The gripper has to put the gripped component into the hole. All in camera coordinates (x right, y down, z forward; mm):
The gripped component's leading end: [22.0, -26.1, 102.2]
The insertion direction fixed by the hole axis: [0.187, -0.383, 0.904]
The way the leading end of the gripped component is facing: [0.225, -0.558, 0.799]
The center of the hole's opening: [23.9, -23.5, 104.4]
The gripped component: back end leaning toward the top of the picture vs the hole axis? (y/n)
no
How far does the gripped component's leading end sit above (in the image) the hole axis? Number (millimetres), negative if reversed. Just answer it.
+3.2
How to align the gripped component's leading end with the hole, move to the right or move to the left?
right
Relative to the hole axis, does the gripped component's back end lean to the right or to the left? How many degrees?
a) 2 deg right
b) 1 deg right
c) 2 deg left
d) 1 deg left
c
